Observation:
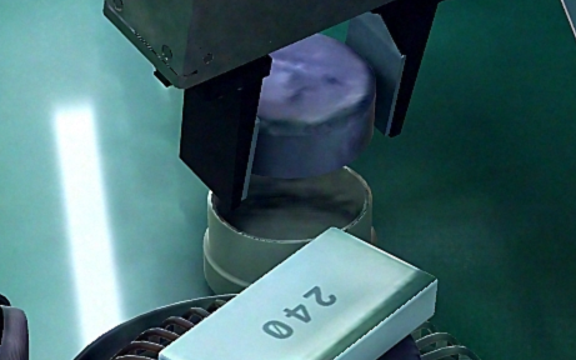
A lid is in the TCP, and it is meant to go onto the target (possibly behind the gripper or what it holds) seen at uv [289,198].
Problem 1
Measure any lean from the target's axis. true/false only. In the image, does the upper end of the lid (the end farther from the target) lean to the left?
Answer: false

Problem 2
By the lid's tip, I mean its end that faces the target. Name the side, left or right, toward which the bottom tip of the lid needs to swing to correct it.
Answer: right

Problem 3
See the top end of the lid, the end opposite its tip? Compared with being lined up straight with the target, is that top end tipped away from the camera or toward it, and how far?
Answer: Toward the camera, 4 degrees.

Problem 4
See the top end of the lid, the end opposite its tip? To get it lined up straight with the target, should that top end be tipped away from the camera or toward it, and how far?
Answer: Away from the camera, 4 degrees.

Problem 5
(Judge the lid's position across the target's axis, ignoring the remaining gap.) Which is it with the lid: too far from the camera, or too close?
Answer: Too far from the camera, 3 mm.

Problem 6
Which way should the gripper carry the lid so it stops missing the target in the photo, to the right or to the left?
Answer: It should carry it to the right.

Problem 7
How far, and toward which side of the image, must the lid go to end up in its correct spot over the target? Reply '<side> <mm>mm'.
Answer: right 2mm

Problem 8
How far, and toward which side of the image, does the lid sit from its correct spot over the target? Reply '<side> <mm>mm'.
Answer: left 2mm
